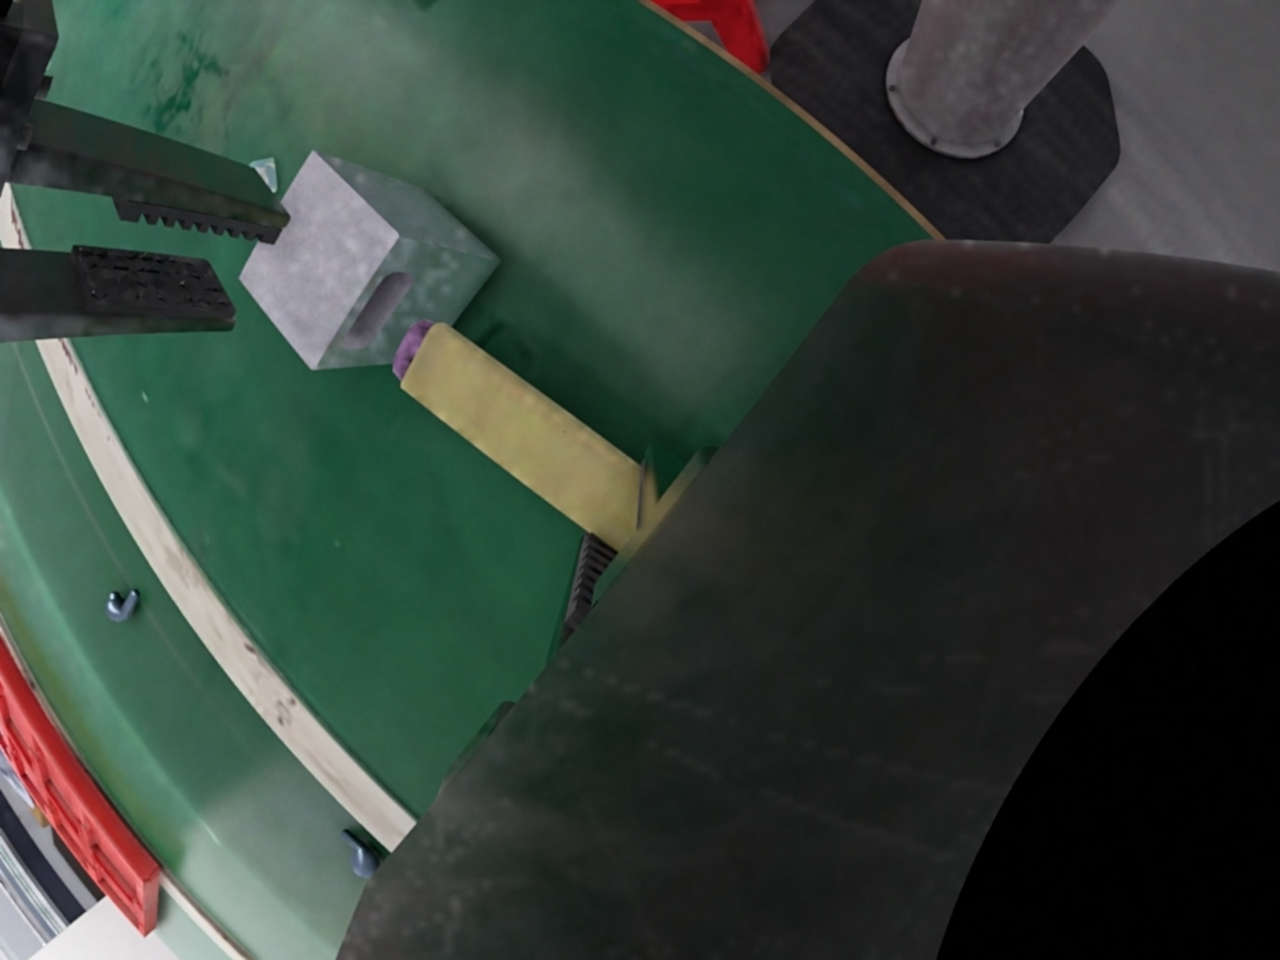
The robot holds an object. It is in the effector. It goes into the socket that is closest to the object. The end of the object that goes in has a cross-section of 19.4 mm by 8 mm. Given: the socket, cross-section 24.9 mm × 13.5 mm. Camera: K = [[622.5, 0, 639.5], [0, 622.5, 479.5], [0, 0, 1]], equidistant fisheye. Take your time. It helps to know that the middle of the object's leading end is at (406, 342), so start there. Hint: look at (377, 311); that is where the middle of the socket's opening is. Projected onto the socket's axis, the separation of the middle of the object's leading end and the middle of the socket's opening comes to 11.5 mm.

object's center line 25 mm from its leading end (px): (480, 398)
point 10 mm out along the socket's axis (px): (401, 336)
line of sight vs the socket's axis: 60.1 degrees
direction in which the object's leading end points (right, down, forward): [-0.80, -0.59, 0.02]
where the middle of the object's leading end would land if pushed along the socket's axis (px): (379, 314)
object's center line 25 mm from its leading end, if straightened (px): (470, 409)

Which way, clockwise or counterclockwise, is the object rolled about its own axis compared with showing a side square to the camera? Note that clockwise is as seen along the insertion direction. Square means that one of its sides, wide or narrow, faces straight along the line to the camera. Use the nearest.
counterclockwise

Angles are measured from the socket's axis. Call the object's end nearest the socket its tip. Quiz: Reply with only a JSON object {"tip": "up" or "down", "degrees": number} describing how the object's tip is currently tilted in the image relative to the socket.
{"tip": "down", "degrees": 8.2}

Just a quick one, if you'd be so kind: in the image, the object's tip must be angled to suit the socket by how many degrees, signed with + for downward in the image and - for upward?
-8.2°

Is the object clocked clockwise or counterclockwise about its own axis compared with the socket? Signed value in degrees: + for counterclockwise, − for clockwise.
0.4

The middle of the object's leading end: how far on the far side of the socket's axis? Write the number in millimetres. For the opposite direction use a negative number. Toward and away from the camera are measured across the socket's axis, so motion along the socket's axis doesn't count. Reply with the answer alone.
2
